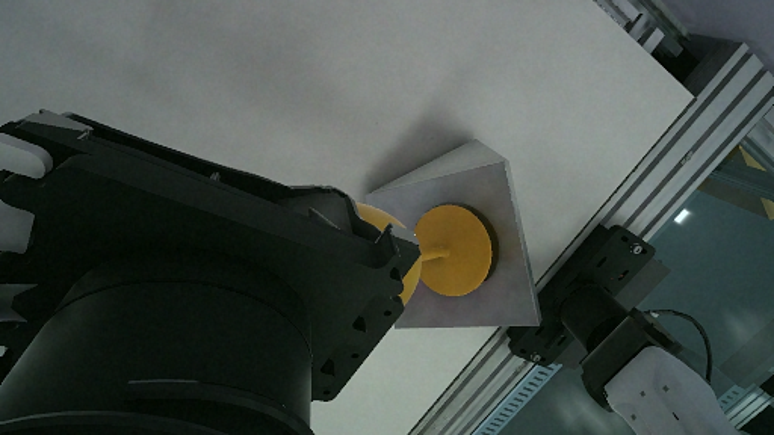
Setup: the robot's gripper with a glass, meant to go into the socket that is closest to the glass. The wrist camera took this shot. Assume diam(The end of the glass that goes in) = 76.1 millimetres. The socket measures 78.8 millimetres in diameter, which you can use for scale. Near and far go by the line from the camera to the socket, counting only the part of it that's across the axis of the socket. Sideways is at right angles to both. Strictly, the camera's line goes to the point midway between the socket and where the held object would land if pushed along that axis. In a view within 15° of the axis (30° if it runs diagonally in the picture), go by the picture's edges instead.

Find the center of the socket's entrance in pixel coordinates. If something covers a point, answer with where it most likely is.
[453, 247]
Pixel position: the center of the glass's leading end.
[448, 250]
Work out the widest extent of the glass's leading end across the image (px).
91 px
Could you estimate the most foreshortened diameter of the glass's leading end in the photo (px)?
79 px
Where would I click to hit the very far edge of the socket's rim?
[419, 267]
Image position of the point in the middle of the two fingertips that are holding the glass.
[314, 197]
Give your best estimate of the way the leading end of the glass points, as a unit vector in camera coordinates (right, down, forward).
[0.63, -0.02, 0.78]
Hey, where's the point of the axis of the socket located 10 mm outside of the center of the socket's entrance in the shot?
[449, 249]
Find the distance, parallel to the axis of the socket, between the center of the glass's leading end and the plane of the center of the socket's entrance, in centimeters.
Unclear from this far: about 0.00 to 3.50 cm. A closer look would settle it.
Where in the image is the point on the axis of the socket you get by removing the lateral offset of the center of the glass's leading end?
[448, 249]
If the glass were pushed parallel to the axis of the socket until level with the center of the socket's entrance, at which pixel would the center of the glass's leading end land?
[453, 247]
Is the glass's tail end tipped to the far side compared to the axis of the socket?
Yes
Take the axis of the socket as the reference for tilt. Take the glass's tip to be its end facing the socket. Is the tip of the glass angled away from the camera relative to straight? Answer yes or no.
no
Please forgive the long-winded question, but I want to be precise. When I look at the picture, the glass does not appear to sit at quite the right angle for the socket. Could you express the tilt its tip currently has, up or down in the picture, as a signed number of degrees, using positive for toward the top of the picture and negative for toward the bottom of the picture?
-10.4°
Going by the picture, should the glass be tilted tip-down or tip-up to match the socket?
tip-up
